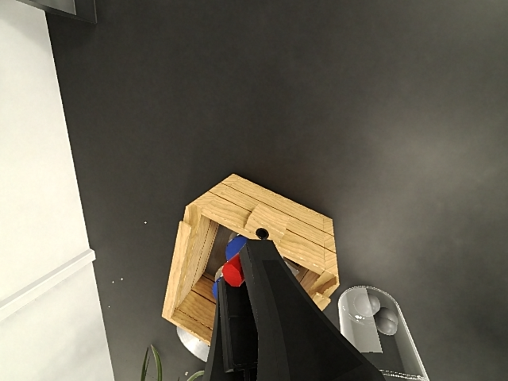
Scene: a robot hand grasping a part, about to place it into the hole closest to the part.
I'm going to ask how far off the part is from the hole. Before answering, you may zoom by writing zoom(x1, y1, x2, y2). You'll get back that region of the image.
zoom(220, 210, 320, 310)
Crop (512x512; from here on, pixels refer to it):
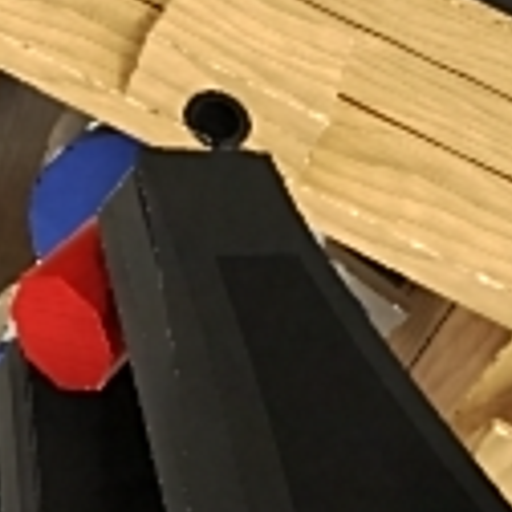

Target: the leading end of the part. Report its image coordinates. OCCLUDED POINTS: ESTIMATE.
[247, 155]

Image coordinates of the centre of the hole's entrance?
[217, 120]

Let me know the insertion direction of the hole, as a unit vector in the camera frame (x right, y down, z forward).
[0.31, -0.36, 0.88]

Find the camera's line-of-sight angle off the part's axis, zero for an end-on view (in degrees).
40 deg

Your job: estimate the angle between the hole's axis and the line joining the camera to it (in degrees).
38 deg

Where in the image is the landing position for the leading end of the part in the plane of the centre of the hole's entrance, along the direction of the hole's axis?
[250, 148]

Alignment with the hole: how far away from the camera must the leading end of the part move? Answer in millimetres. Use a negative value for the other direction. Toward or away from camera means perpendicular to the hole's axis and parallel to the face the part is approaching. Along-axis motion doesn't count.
-2.0

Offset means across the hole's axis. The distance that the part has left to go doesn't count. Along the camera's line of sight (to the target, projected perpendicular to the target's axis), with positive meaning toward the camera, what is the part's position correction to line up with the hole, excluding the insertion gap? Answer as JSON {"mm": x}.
{"mm": 2.0}

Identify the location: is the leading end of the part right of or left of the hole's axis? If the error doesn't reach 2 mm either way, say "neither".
Right

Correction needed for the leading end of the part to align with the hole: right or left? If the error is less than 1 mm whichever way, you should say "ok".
Left

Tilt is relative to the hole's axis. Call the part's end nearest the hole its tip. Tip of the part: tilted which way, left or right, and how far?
15° to the right
